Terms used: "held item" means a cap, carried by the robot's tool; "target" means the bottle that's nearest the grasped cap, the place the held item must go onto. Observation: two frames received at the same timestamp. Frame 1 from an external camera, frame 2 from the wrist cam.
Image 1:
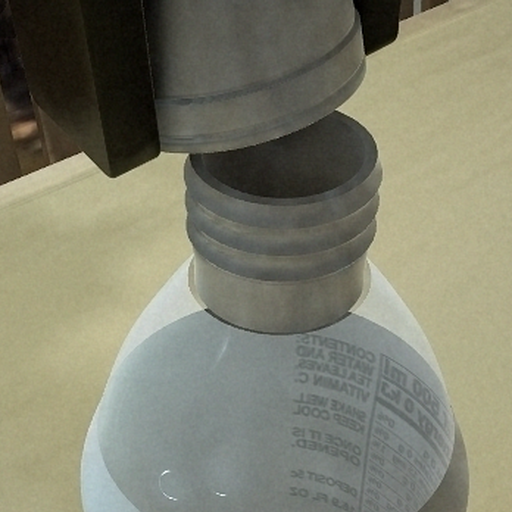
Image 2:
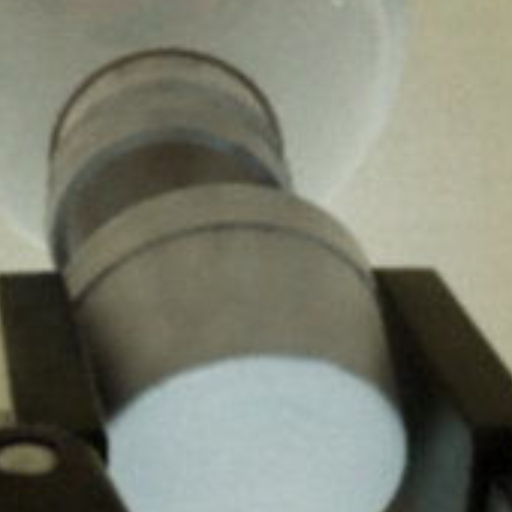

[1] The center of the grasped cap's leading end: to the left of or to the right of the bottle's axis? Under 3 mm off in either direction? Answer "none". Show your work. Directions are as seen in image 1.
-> Leading end at (238, 92), bottle at (282, 150)
Gap along the axis ≈ 7.7 mm
Pushed straight on, it lands at (239, 144)
Its miss has a component of 43.8 px left
Scale that way ≈ 7.5 px/mm
Offset = 43.8 / 7.5 = 5.8 mm
=> left

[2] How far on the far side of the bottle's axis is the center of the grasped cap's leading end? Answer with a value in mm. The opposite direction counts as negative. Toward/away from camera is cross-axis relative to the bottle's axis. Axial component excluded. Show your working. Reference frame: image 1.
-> Image 1: leading end at (238, 92), bottle at (282, 150)
Image 2: leading end at (210, 313), bottle at (171, 238)
Let g be the gap along the axis, d the offset away from image 1's camera, and s the offset to the right in image 1
s ≈ -5.8 mm
In image 1 it looks 7.2 mm out along the axis: 0.84 g + 0.54 d + 0.01 s = 7.2
In image 2 it looks 3.3 mm across the axis (right is positive): -0.69 d - 0.73 s = 3.3
Solving: g = 7.8 mm, d = 1.4 mm
=> 1.4

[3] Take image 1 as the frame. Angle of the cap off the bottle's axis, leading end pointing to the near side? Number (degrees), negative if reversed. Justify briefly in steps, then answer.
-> If it were straight, the cap would be seen about 61° from end-on
It's seen about 67° from end-on
Its back end leans 67 - 61 = 6° to the far side, so its leading end points to the near side
=> 6

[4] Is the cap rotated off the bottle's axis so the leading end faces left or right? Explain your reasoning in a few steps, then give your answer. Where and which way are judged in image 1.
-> Leading end at (238, 92)
10 mm back along its center line: (222, 15)
If it were straight, that would be at (238, 17)
The difference has a component of 16.4 px left
At about 8.18 px/mm, that's 16.4 / 8.18 = 2.0 mm
Its back end leans asin(2.0 / 10) = 12° that way, so its leading end points right
=> right
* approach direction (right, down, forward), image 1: [0.03, 0.68, 0.73]
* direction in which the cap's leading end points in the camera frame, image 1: [0.22, 0.74, 0.63]
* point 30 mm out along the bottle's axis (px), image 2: (183, 385)
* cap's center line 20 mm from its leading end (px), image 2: (241, 452)
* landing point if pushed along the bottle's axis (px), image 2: (206, 279)

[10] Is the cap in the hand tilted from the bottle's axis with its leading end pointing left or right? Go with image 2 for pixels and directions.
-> left

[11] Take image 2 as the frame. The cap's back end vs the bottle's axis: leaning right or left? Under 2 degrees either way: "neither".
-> right
